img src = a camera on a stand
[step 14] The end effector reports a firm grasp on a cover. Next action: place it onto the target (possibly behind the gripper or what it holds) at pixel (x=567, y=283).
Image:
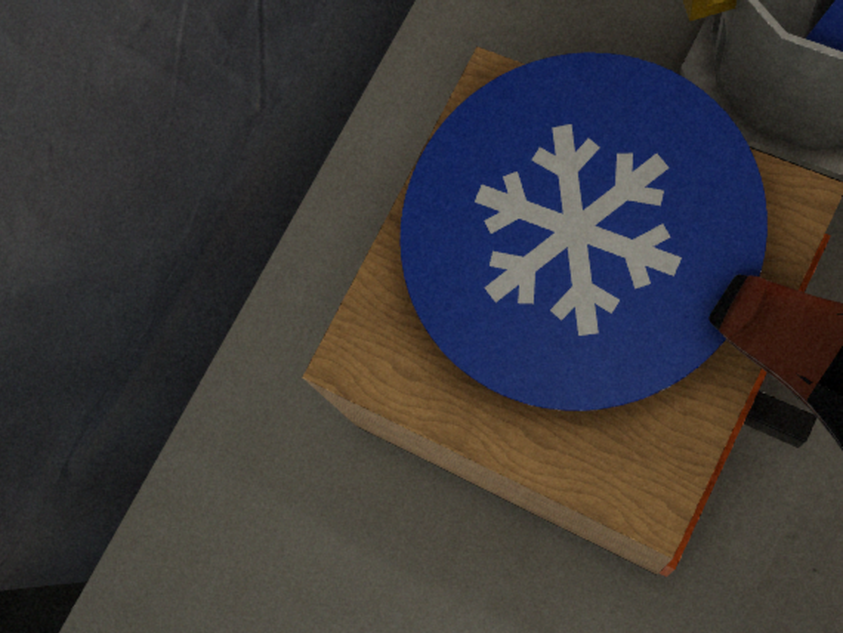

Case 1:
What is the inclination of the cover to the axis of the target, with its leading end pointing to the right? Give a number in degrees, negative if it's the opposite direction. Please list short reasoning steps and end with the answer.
Leading end at (576, 231)
10 mm back along its center line: (573, 226)
If it were straight, that would be at (576, 222)
The difference has a component of 2.6 px to the left
At about 2.51 px/mm, that's 2.6 / 2.51 = 1.0 mm
Its tail end leans asin(1.0 / 10) = 6° that way, so its leading end points to the right
Final answer: +6

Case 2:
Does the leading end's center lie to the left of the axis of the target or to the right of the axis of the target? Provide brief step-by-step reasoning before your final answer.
Leading end at (576, 231), target at (567, 283)
Gap along the axis ≈ 22.4 mm
Pushed straight on, it lands at (577, 249)
Its miss has a component of 11.8 px to the right
Scale that way ≈ 2.35 px/mm
Offset = 11.8 / 2.35 = 5.0 mm
Final answer: Right

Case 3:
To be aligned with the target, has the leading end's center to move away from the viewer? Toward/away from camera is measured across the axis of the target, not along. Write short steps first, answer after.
Leading end at (576, 231), target at (567, 283)
Gap along the axis ≈ 22.4 mm
Pushed straight on, it lands at (577, 249)
Its miss has a component of 33.3 px away from the viewer
Scale that way ≈ 2.2 px/mm
Offset = 33.3 / 2.2 = 15.1 mm
Final answer: No

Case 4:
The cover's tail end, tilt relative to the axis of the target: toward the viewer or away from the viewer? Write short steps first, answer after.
If it were straight, the cover would be seen about 20° from end-on
It's seen about 13° from end-on
Its tail end leans 20 - 13 = 7° toward the viewer, so its leading end points away from the viewer
Final answer: Toward

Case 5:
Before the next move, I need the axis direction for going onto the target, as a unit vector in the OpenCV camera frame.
[0.19, 0.24, 0.95]

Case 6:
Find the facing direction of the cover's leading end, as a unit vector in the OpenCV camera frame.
[0.29, 0.09, 0.95]
